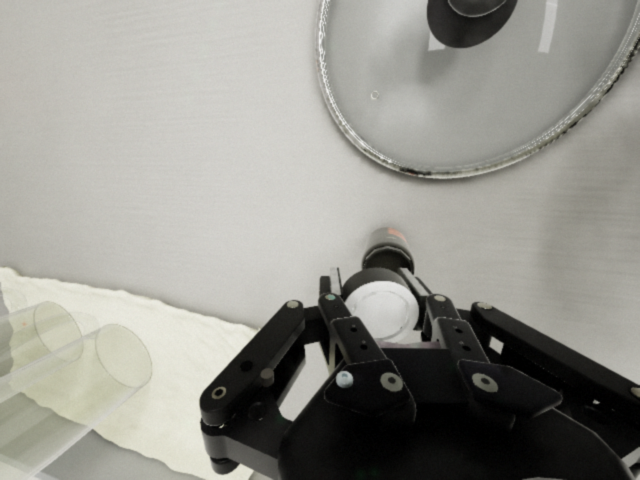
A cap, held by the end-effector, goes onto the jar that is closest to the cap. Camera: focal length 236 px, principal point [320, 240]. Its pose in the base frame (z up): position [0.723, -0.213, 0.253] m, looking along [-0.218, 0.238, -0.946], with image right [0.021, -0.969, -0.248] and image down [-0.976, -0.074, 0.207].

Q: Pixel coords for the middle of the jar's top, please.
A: [387, 272]
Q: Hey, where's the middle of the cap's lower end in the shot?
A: [373, 298]
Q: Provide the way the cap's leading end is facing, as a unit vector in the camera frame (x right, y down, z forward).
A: [0.00, -0.35, 0.94]
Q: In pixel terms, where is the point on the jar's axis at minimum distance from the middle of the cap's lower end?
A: [389, 292]
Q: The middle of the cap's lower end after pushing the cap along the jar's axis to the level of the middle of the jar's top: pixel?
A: [375, 277]
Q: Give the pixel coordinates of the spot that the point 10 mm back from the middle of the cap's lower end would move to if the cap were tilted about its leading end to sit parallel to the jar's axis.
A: [372, 306]
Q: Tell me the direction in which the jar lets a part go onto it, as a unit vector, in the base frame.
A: [0.00, 0.00, -1.00]
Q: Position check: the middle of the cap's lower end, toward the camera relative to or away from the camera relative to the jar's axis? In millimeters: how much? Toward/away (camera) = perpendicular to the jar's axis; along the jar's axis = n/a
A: 4.5 mm away
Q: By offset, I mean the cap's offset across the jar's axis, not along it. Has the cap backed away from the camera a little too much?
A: Yes
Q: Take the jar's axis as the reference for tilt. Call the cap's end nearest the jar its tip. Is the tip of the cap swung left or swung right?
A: It's swung left.
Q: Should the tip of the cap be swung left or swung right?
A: It should be swung right.
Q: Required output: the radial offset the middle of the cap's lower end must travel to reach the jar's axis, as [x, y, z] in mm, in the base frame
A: [5.1, -8.6, 0.0]
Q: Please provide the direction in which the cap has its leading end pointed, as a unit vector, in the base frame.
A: [0.13, 0.25, -0.96]
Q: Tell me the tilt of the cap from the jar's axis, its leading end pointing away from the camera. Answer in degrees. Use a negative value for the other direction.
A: -9
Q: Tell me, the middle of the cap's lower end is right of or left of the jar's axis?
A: Left
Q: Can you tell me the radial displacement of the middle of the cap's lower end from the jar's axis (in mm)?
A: 10.0
